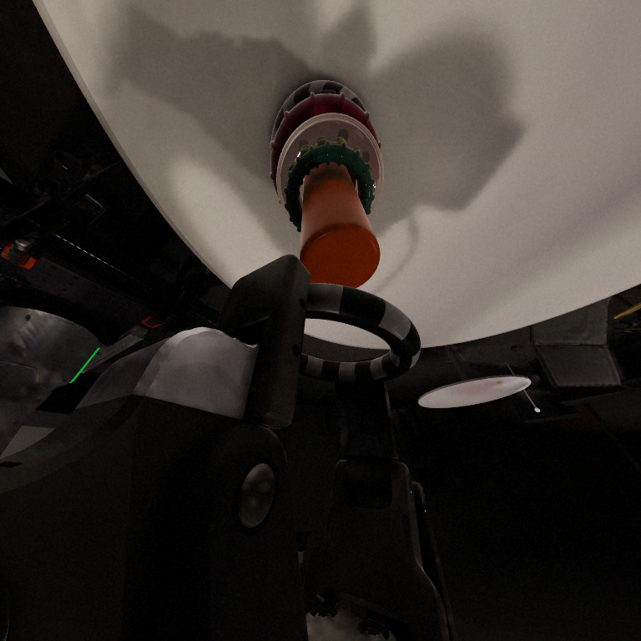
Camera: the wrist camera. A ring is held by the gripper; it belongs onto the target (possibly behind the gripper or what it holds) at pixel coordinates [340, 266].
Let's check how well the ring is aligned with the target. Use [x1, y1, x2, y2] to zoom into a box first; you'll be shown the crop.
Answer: [220, 190, 510, 480]
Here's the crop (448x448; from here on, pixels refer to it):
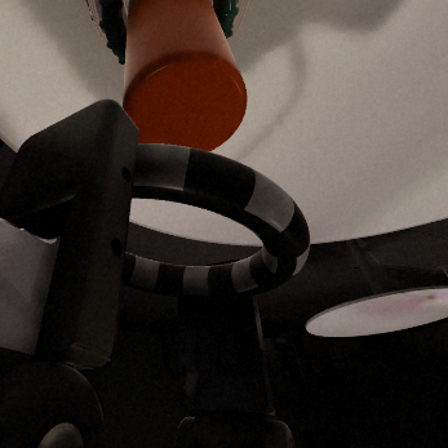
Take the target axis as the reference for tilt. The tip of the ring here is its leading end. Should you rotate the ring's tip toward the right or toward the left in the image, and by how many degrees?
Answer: Toward the left, 13°
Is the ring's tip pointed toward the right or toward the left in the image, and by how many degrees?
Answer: Toward the right, 13°
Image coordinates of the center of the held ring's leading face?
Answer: (170, 224)
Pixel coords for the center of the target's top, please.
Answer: (185, 117)
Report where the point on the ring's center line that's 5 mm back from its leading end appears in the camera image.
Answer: (167, 242)
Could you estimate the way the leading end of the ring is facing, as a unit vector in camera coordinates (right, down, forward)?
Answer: [0.18, -0.82, 0.55]
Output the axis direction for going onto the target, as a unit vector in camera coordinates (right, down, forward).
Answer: [-0.04, -0.79, 0.61]
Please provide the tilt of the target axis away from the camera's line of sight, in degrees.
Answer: 38
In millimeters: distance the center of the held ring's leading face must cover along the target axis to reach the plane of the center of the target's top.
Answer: 39.9 mm
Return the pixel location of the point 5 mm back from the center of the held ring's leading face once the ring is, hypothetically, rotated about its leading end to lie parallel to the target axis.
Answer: (172, 242)
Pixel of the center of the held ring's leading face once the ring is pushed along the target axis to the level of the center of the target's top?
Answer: (161, 120)
